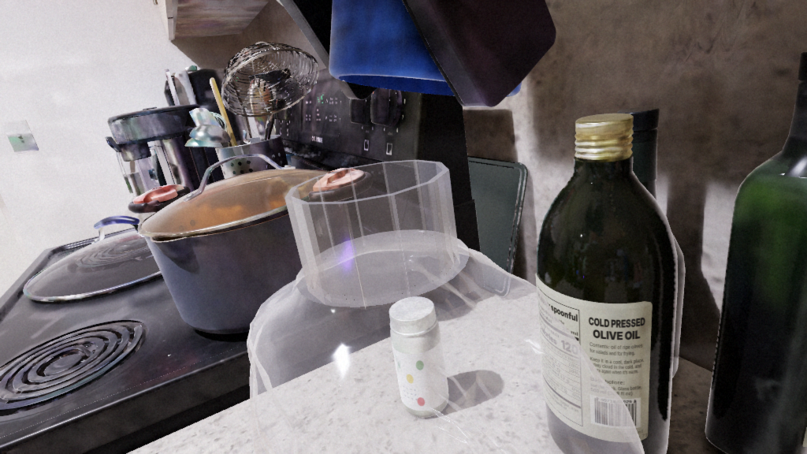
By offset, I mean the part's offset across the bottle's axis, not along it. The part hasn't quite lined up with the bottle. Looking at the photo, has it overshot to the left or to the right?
It has overshot to the right.
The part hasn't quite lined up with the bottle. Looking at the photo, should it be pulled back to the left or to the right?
It should be pulled back to the left.
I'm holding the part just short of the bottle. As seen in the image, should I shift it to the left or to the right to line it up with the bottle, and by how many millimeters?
To the left, 15.6 mm
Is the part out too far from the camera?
Yes
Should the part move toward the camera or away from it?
toward
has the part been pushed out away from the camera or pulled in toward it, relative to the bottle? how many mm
pushed out away from the camera, 6.6 mm
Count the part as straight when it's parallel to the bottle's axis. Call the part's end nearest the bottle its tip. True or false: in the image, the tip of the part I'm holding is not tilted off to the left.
False
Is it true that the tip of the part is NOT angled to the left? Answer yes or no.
no
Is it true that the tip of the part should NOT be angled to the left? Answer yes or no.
yes
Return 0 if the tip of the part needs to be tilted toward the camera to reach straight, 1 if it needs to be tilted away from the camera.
1
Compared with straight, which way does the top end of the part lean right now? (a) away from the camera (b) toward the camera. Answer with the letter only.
a
